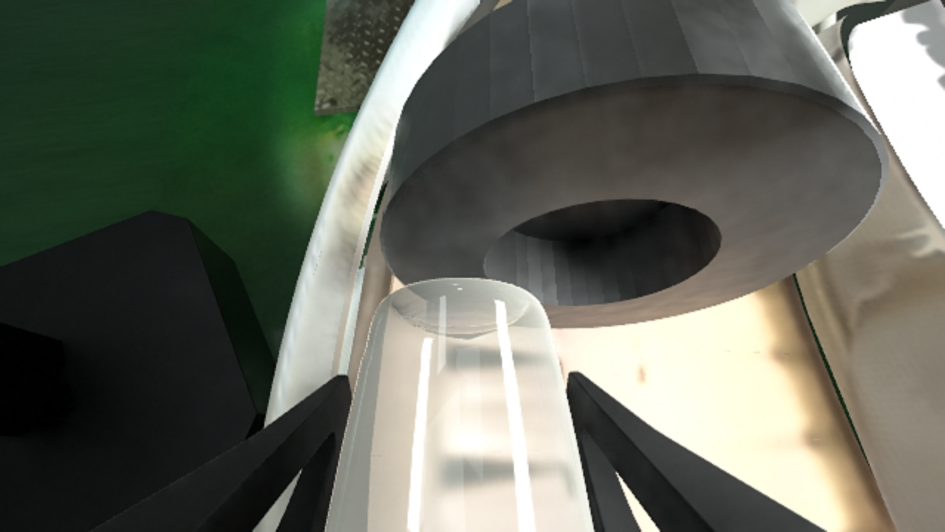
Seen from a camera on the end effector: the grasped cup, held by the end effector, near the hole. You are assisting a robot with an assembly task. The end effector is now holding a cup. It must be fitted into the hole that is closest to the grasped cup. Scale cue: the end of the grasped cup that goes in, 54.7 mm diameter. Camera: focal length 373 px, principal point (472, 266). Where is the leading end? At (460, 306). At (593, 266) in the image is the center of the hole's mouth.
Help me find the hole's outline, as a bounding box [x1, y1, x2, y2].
[483, 198, 721, 305]
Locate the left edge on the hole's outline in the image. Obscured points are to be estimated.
(483, 271)
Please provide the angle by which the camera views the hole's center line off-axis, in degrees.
64°
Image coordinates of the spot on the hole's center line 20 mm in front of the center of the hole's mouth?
(603, 340)
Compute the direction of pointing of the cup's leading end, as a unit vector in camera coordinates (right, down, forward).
[-0.01, -0.90, 0.44]
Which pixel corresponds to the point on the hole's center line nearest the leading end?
(596, 286)
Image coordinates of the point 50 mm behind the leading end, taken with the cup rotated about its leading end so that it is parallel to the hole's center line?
(453, 506)
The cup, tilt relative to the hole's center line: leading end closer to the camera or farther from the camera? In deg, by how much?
Closer, 1°
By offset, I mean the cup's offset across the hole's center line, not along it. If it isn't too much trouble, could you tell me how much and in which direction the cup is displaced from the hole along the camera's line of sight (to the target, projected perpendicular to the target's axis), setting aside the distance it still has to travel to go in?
11.4 mm away from the camera
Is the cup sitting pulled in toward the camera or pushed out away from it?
Pushed out away from the camera, 11.4 mm.
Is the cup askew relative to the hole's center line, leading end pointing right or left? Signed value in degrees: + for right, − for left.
-2
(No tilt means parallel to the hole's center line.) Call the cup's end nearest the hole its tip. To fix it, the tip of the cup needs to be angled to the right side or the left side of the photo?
It needs to be angled to the right side.
